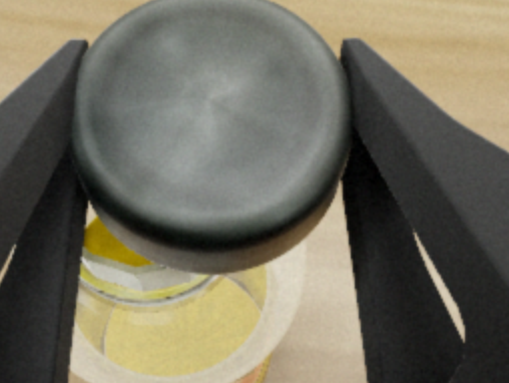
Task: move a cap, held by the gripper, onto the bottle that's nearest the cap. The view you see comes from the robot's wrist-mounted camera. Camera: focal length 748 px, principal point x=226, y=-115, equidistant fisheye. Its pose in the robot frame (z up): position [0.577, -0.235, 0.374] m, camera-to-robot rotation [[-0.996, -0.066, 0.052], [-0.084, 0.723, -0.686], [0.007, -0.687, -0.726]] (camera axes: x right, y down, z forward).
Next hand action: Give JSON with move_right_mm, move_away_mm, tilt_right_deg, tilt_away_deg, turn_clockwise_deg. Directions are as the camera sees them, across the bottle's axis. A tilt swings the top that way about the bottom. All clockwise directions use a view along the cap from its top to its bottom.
{"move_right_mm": -12.4, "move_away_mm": 3.6, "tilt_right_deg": 0, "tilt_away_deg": 1, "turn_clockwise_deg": 0}
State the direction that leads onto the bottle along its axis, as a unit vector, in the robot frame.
[0.00, 0.00, -1.00]
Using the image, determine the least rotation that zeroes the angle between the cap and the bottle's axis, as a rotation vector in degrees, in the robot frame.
[1, 0, 0]
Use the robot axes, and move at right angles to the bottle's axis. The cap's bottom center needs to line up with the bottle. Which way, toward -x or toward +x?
+x
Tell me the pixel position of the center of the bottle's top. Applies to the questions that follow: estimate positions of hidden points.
x=141, y=180
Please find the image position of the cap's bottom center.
x=210, y=148
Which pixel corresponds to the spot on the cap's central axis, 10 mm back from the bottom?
x=209, y=122
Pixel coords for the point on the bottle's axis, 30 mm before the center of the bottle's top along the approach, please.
x=123, y=108
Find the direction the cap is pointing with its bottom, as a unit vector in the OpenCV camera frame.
[0.00, 0.68, 0.73]
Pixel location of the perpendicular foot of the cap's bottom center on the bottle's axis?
x=130, y=138
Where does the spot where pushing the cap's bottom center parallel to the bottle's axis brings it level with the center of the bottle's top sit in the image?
x=212, y=189
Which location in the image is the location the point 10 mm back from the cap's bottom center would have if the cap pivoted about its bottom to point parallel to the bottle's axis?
x=210, y=122
